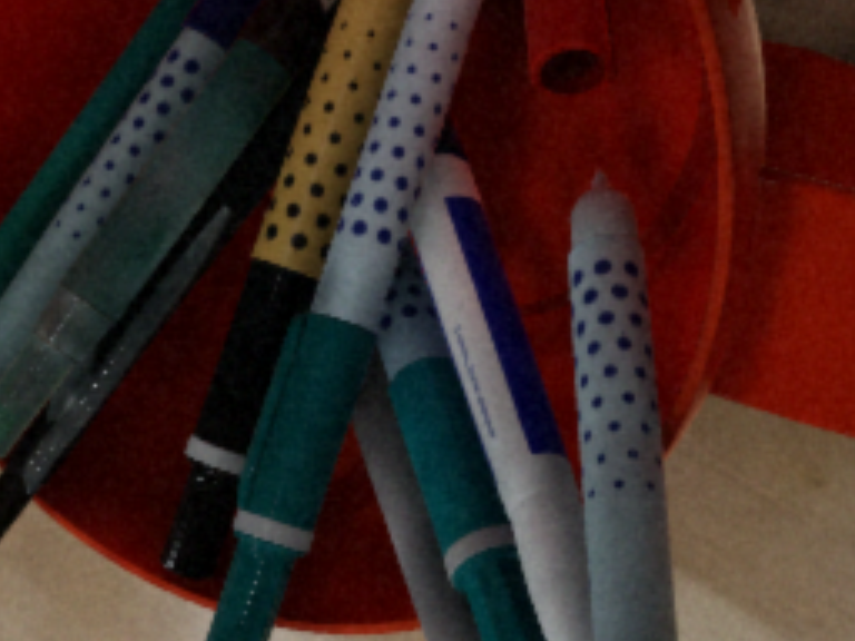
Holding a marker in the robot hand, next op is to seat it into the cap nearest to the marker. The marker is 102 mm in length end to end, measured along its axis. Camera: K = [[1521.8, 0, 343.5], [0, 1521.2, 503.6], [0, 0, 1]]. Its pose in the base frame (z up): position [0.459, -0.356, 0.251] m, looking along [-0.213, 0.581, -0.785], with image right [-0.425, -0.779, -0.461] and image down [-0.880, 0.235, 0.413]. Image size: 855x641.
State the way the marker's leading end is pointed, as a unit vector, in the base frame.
[0.66, 0.06, -0.75]
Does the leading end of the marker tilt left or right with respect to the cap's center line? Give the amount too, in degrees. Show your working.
Leading end at (599, 170)
50 mm back along its center line: (623, 487)
If it were straight, that would be at (633, 497)
The difference has a component of 9.0 px left
At about 8.31 px/mm, that's 9.0 / 8.31 = 1.1 mm
Its rear end leans asin(1.1 / 50) = 1° that way, so its leading end points right
Final answer: Right, 1 degree
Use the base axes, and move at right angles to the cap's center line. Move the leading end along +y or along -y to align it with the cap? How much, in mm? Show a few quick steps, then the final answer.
Move right ≈ -2.3 mm, along [-0.29, -0.89, -0.35]
Move to the far side ≈ -2.6 mm, along [-0.65, 0.45, -0.62]
y: -2.3 × -0.89 + -2.6 × 0.45 = 0.9 mm
Final answer: +y, 0.9 mm
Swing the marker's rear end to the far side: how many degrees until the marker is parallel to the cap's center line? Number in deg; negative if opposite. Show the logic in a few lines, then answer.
If it were straight, the marker would be seen about 53° from end-on
It's seen about 49° from end-on
Its rear end leans 53 - 49 = 4° to the near side, so its leading end points to the far side
Final answer: 4
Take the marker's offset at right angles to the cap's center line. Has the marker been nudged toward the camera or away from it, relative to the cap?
Away from it
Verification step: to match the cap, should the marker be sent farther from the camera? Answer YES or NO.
NO
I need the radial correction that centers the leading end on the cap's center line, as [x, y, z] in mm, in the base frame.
[2.3, 0.9, 2.4]
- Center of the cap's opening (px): (572, 72)
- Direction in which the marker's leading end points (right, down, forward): [0.02, -0.88, 0.48]
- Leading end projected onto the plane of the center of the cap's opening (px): (590, 82)
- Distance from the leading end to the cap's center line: 3.5 mm
